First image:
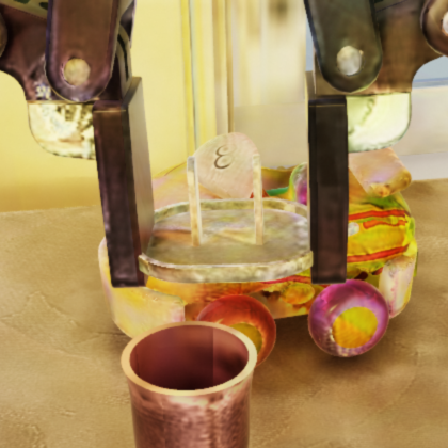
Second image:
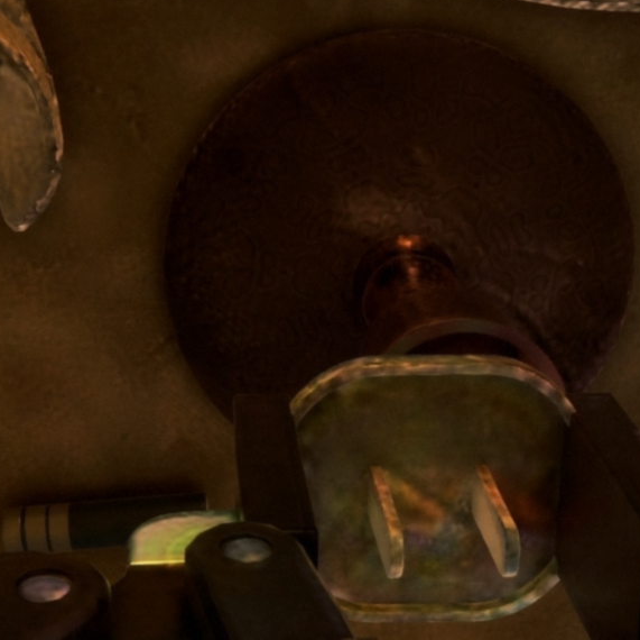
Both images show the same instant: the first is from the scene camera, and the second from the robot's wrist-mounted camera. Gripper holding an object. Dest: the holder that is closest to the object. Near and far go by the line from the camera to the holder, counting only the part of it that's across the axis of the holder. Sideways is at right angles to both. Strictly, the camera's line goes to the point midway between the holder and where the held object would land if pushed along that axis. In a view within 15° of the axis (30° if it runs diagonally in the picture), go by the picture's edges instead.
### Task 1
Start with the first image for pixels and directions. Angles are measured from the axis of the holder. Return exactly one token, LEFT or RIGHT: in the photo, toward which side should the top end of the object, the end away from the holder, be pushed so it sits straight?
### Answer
RIGHT
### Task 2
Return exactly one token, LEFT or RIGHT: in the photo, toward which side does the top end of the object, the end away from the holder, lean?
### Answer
LEFT
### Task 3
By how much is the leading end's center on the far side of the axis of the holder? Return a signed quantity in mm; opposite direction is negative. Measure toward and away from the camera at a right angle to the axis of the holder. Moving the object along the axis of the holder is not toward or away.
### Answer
-3
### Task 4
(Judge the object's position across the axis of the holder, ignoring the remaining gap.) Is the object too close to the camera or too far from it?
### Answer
Too close
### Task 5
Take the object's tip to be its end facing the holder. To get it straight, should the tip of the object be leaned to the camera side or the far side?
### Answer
Lean it 3° to the far side.
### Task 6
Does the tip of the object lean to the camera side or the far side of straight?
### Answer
It leans to the camera side, by 3°.
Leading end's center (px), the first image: [229, 246]
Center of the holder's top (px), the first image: [189, 356]
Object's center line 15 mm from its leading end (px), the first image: [224, 176]
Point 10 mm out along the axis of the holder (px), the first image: [187, 316]
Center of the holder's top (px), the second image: [462, 419]
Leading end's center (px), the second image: [424, 484]
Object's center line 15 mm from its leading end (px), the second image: [447, 543]
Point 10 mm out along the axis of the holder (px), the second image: [474, 445]
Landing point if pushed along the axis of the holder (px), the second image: [398, 406]
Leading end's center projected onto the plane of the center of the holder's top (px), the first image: [231, 361]
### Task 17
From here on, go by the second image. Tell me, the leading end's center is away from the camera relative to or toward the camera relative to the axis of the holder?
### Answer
Toward
